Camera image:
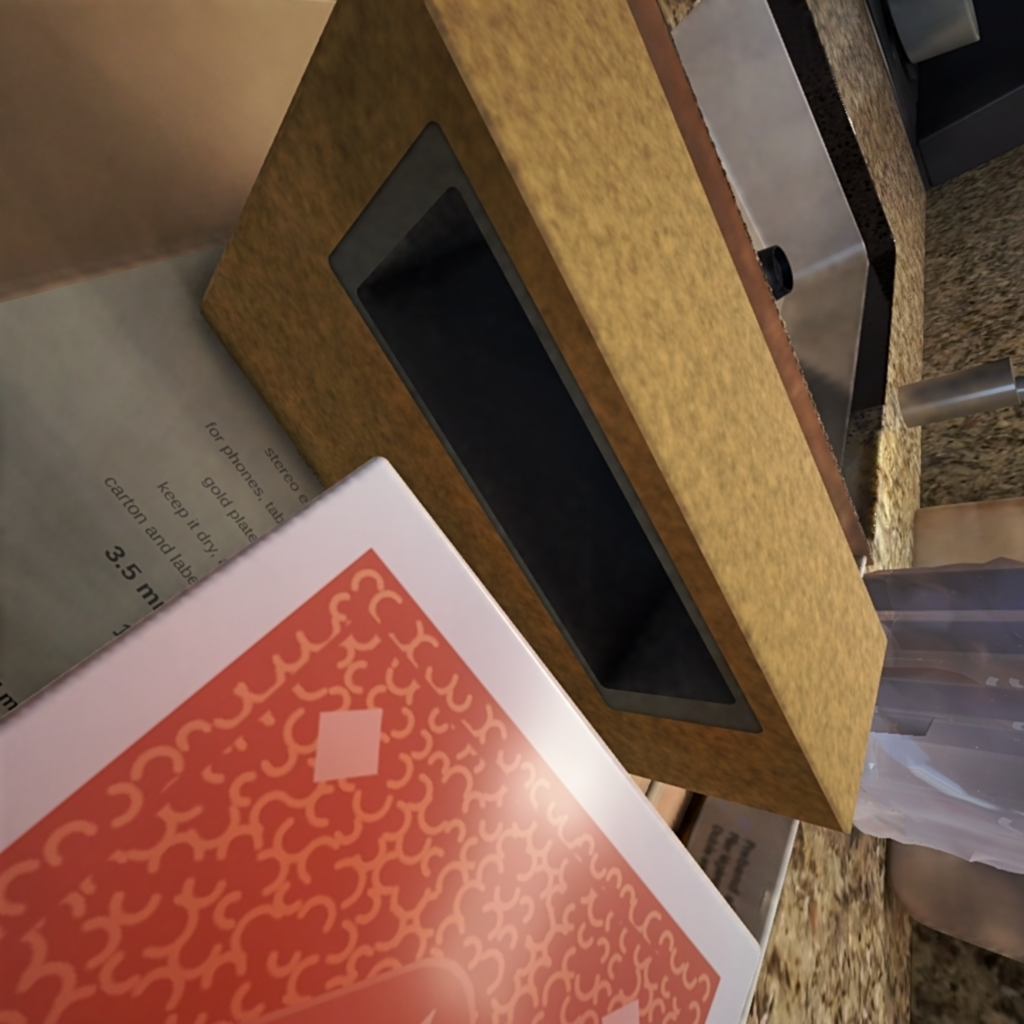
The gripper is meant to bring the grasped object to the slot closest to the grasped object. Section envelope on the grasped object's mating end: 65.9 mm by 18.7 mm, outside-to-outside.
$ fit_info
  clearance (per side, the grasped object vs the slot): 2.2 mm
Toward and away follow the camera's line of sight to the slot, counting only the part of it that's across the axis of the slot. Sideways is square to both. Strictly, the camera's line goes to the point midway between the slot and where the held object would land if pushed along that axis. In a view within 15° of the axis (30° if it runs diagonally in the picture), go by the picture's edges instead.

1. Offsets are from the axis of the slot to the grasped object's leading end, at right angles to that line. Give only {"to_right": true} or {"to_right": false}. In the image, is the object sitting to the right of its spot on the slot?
{"to_right": true}
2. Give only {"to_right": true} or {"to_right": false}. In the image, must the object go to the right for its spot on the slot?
{"to_right": false}
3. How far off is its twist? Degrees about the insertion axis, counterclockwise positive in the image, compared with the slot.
+5
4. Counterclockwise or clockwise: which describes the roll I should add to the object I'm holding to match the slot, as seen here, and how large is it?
Clockwise, 5°.
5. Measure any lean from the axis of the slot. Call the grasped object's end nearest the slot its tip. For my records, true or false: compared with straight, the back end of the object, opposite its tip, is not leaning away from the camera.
False
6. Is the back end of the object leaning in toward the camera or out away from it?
away
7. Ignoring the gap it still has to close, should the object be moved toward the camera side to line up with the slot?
Yes
